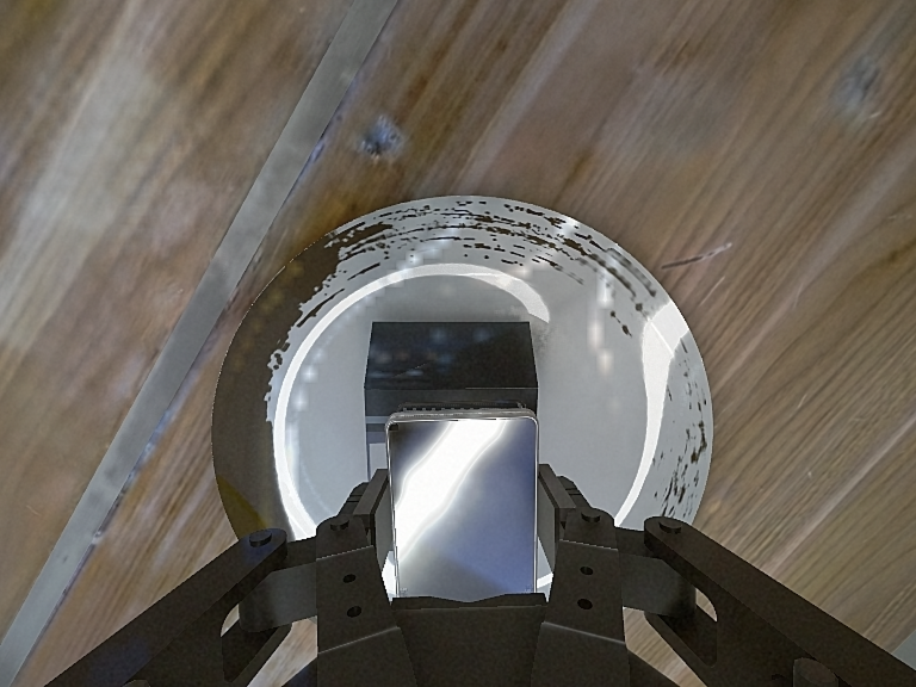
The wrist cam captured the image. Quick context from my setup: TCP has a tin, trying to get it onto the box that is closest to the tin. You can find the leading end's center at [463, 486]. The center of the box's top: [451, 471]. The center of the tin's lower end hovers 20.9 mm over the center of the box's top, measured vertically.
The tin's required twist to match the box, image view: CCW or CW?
CW
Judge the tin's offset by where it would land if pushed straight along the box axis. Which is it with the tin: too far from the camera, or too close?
Too close to the camera, 5.1 mm.
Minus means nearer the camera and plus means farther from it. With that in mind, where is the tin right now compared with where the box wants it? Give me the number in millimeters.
-5.1 mm
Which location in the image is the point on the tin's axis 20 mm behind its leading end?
[464, 517]
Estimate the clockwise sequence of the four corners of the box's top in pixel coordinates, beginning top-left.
[362, 385], [539, 384], [532, 550], [370, 552]
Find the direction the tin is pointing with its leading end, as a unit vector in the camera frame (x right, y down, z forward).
[-0.01, -0.19, 0.98]
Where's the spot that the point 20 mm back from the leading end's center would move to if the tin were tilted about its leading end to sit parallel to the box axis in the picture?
[465, 517]
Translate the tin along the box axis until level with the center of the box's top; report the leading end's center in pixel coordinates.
[461, 461]
